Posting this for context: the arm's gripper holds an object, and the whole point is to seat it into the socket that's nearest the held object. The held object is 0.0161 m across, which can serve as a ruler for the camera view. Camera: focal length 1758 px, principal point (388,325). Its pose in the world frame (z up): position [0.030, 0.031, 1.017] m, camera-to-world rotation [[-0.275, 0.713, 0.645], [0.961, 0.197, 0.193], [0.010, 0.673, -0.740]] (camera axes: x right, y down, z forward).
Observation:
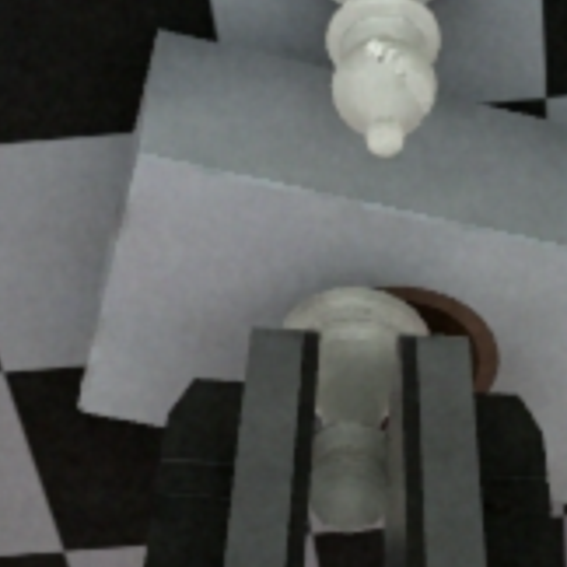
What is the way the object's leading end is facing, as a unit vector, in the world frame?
[0.00, 0.02, -1.00]
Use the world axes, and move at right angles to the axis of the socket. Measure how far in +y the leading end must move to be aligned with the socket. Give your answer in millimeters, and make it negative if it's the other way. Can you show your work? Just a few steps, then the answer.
Move right ≈ 4.6 mm, along [-0.28, 0.96, 0.00]
Move away from the camera ≈ 5.7 mm, along [0.96, 0.28, 0.00]
y: 4.6 × 0.96 + 5.7 × 0.28 = 6.0 mm
=> 6.0
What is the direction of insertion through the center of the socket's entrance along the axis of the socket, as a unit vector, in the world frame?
[0.00, 0.00, -1.00]
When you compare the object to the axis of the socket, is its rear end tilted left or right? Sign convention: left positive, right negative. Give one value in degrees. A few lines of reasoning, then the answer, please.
Leading end at (354,340)
20 mm back along its center line: (349,477)
If it were straight, that would be at (354,478)
The difference has a component of 4.2 px left
At about 10.18 px/mm, that's 4.2 / 10.18 = 0.4 mm
Its rear end leans asin(0.4 / 20) = 1° that way, so its leading end points right
=> 1
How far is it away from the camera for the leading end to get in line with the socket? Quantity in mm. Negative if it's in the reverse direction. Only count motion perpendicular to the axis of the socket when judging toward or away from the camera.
5.7
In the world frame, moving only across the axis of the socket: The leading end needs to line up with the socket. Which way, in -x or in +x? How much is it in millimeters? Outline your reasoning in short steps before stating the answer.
Move right ≈ 4.6 mm, along [-0.28, 0.96, 0.00]
Move away from the camera ≈ 5.7 mm, along [0.96, 0.28, 0.00]
x: 4.6 × -0.28 + 5.7 × 0.96 = 4.2 mm
=> +x, 4.2 mm
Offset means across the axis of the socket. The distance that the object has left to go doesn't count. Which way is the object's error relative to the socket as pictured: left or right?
Left
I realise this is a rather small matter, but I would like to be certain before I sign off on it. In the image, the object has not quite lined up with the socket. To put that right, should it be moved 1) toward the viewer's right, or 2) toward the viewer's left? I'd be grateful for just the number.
1
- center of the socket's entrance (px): (397,363)
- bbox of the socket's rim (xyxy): [315, 301, 479, 420]
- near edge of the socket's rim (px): (397,301)
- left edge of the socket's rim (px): (314,363)
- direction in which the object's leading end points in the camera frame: [0.01, -0.67, 0.75]
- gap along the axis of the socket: 2.5 mm
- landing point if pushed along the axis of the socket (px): (354,325)
